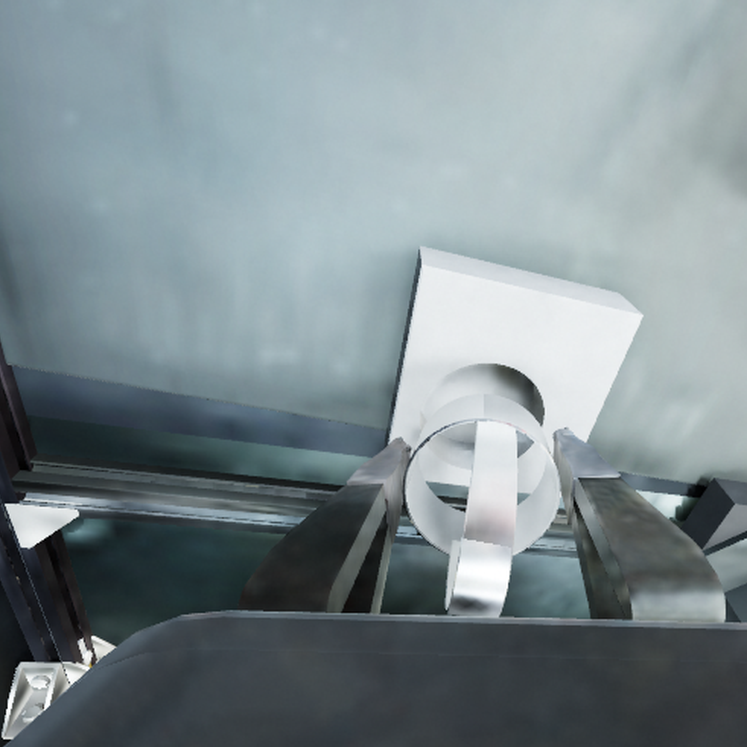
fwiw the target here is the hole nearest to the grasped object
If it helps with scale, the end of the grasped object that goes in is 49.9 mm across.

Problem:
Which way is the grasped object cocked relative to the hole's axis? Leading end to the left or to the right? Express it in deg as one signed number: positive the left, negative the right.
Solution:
-4.8
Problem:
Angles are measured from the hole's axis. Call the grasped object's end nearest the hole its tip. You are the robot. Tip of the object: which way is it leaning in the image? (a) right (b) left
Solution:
a
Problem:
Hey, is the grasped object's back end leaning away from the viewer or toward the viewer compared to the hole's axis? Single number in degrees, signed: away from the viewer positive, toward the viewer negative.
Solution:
-16.3
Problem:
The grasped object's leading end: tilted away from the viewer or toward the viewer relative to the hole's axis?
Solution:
Away
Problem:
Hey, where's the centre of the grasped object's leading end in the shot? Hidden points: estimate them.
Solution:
(482, 458)
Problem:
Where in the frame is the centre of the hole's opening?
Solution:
(482, 420)
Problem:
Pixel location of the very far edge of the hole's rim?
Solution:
(493, 468)
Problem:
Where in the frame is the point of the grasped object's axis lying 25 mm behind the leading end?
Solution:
(481, 486)
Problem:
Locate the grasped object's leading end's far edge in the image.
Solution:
(494, 515)
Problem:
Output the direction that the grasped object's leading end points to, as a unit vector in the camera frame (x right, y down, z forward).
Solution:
[0.02, -0.35, 0.94]
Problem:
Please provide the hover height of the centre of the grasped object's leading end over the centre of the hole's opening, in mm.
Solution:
27.2
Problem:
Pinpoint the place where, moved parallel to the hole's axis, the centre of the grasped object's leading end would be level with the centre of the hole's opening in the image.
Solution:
(474, 419)
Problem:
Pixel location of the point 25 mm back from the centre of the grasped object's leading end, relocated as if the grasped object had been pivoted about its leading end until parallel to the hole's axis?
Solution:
(491, 502)
